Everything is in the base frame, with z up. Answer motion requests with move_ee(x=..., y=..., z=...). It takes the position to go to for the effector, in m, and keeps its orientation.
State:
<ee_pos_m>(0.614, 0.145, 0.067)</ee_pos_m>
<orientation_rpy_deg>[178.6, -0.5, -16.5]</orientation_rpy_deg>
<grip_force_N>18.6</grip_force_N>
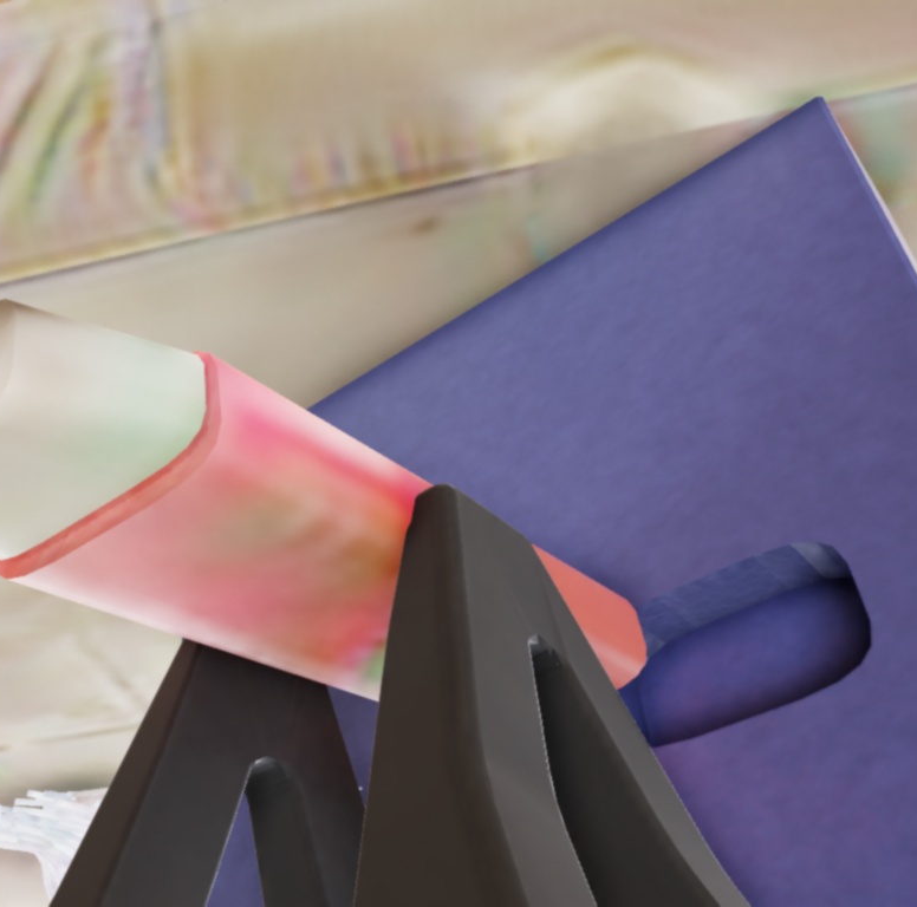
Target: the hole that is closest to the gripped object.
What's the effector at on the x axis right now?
0.614
